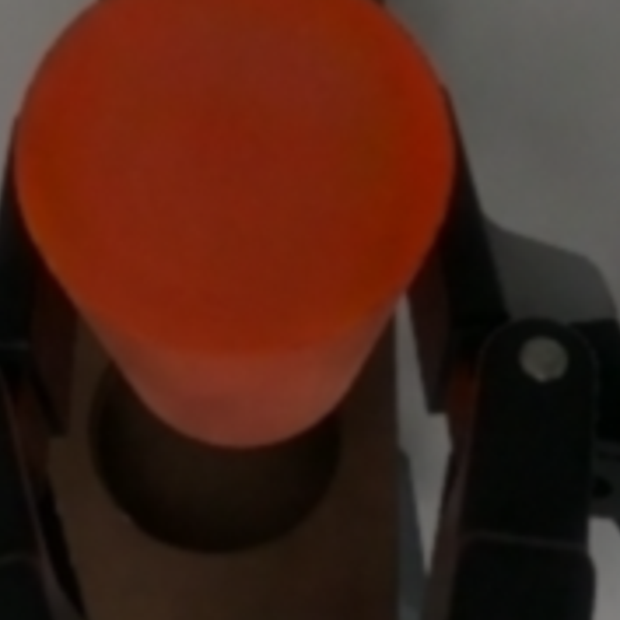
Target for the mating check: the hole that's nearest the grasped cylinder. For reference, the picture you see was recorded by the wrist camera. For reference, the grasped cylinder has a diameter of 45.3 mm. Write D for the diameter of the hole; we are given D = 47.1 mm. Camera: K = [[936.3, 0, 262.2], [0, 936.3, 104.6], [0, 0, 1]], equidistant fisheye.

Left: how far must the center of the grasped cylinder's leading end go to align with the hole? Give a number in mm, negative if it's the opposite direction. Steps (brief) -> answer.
Leading end at (241, 323), hole at (214, 427)
Gap along the axis ≈ 8.6 mm
Pushed straight in, it lands at (242, 336)
Its miss has a component of 26.6 px right
Scale that way ≈ 5.37 px/mm
Offset = 26.6 / 5.37 = 5.0 mm
Final answer: +5.0

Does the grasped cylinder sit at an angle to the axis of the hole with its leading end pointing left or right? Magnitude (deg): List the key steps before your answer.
Leading end at (241, 323)
50 mm back along its center line: (237, 233)
If it were straight, that would be at (230, 209)
The difference has a component of 7.5 px right
At about 7.6 px/mm, that's 7.5 / 7.6 = 1.0 mm
Its rear end leans asin(1.0 / 50) = 1° that way, so its leading end points left
Final answer: 1 degree left

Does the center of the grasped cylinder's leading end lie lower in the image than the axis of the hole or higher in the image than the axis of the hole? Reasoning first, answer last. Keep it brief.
Leading end at (241, 323), hole at (214, 427)
Gap along the axis ≈ 8.6 mm
Pushed straight in, it lands at (242, 336)
Its miss has a component of 90.9 px up in the image
Scale that way ≈ 5.14 px/mm
Offset = 90.9 / 5.14 = 17.7 mm
Final answer: Higher

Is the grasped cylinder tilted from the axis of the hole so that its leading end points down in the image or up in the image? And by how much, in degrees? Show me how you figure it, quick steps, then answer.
Leading end at (241, 323)
50 mm back along its center line: (237, 233)
If it were straight, that would be at (230, 209)
The difference has a component of 24.0 px down in the image
At about 6.94 px/mm, that's 24.0 / 6.94 = 3.5 mm
Its rear end leans asin(3.5 / 50) = 4° that way, so its leading end points up in the image
Final answer: 4 degrees up
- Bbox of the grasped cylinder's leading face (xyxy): [116, 206, 365, 447]
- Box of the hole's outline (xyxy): [88, 307, 343, 553]
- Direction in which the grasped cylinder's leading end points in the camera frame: [-0.01, 0.45, 0.89]
